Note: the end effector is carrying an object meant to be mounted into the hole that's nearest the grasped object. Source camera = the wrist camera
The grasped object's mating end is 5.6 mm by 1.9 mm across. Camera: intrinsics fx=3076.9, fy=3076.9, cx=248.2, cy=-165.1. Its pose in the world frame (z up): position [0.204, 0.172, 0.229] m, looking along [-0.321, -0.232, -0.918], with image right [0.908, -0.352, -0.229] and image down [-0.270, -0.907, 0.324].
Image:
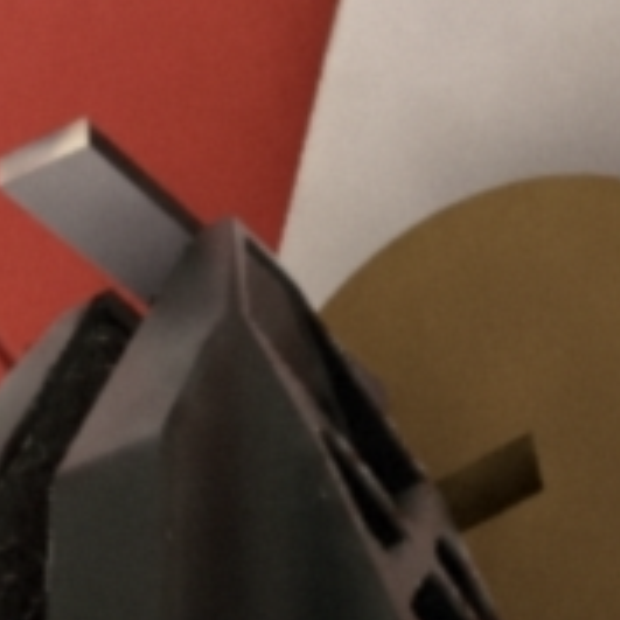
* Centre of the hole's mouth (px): [485, 488]
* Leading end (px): [355, 413]
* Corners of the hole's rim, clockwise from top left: [427, 485], [530, 430], [544, 490], [439, 545]
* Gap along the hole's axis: 13.7 mm
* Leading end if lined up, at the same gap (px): [357, 404]
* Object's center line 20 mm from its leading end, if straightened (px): [146, 277]

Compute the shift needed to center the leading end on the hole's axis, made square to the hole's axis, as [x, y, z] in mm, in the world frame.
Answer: [0.2, 0.3, -0.4]

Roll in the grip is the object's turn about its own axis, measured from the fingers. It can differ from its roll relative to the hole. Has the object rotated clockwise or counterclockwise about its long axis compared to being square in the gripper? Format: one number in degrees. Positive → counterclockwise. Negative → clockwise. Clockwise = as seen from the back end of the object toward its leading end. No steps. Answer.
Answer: -2

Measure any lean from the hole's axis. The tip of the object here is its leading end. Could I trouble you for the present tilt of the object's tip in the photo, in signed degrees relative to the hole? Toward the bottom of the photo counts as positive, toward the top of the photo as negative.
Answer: +5°

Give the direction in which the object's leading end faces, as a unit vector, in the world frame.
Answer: [0.16, -0.86, -0.49]
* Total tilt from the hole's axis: 5 degrees
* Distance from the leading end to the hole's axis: 0.6 mm
